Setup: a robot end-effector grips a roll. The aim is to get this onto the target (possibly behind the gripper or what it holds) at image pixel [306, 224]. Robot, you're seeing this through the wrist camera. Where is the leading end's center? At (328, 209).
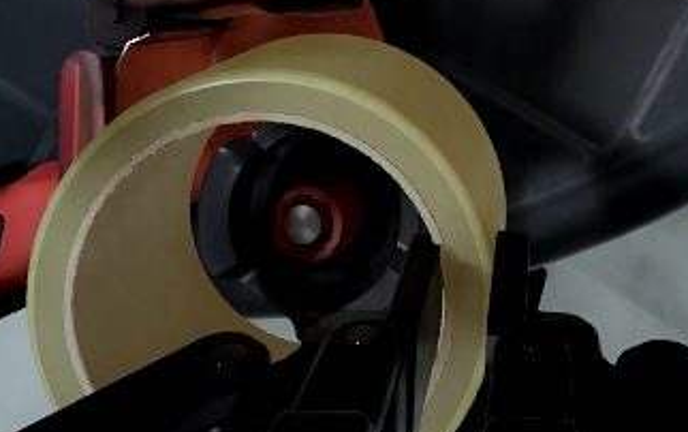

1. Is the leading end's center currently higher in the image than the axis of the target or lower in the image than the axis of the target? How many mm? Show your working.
Leading end at (328, 209), target at (306, 224)
Gap along the axis ≈ 9.7 mm
Pushed straight on, it lands at (342, 199)
Its miss has a component of 26.8 px up in the image
Scale that way ≈ 3.54 px/mm
Offset = 26.8 / 3.54 = 7.6 mm
So: higher, 7.6 mm
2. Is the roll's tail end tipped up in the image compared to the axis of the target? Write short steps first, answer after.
Leading end at (328, 209)
30 mm back along its center line: (291, 261)
If it were straight, that would be at (275, 248)
The difference has a component of 13.6 px down in the image
At about 4.43 px/mm, that's 13.6 / 4.43 = 3.1 mm
Its tail end leans asin(3.1 / 30) = 6° that way, so its leading end points up in the image
So: no
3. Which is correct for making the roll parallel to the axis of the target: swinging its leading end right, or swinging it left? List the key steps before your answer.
Leading end at (328, 209)
30 mm back along its center line: (291, 261)
If it were straight, that would be at (275, 248)
The difference has a component of 15.4 px right
At about 4.06 px/mm, that's 15.4 / 4.06 = 3.8 mm
Its tail end leans asin(3.8 / 30) = 7° that way, so its leading end points left
So: right
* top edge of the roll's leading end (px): (328, 32)
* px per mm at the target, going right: 3.3
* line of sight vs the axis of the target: 30°
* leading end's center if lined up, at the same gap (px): (290, 235)
